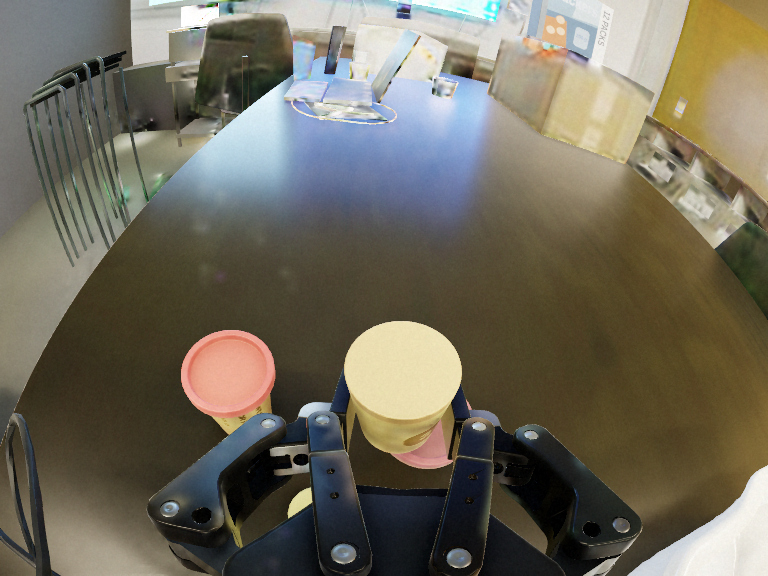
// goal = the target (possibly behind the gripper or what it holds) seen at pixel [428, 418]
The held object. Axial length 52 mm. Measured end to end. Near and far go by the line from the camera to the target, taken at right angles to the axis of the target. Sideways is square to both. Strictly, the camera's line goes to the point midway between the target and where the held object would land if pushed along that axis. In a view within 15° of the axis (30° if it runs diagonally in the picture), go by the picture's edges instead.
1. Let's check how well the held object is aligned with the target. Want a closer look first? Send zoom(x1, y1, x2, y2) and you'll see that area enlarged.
zoom(260, 290, 510, 540)
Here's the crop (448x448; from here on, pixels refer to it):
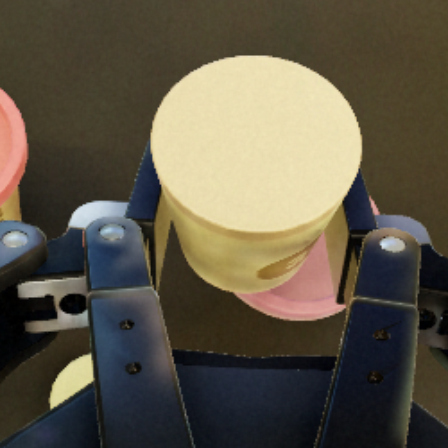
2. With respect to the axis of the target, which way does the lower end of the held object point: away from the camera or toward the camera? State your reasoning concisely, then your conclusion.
Lower end at (245, 233)
50 mm back along its center line: (256, 140)
If it were straight, that would be at (286, 141)
The difference has a component of 12.0 px toward the camera
At about 3.73 px/mm, that's 12.0 / 3.73 = 3.2 mm
Its upper end leans asin(3.2 / 50) = 4° that way, so its lower end points away from the camera
So: away
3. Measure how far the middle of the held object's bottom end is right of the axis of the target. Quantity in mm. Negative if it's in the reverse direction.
-13.9
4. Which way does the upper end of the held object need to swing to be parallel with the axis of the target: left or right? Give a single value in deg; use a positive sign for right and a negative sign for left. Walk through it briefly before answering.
Lower end at (245, 233)
50 mm back along its center line: (256, 140)
If it were straight, that would be at (286, 141)
The difference has a component of 26.5 px left
At about 4.52 px/mm, that's 26.5 / 4.52 = 5.9 mm
Its upper end leans asin(5.9 / 50) = 7° that way, so its lower end points right
So: +7
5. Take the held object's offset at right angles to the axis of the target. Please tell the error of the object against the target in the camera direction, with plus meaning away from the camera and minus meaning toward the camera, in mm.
-11.9 mm
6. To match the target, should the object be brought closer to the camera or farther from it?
Farther
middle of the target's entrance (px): (301, 229)
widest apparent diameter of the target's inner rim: 149 px
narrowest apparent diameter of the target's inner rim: 131 px
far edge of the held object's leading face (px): (273, 182)
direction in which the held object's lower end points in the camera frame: [-0.02, 0.72, 0.70]
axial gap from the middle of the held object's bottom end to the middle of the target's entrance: 4.3 mm
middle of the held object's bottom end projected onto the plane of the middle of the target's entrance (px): (242, 238)
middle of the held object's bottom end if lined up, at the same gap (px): (305, 223)
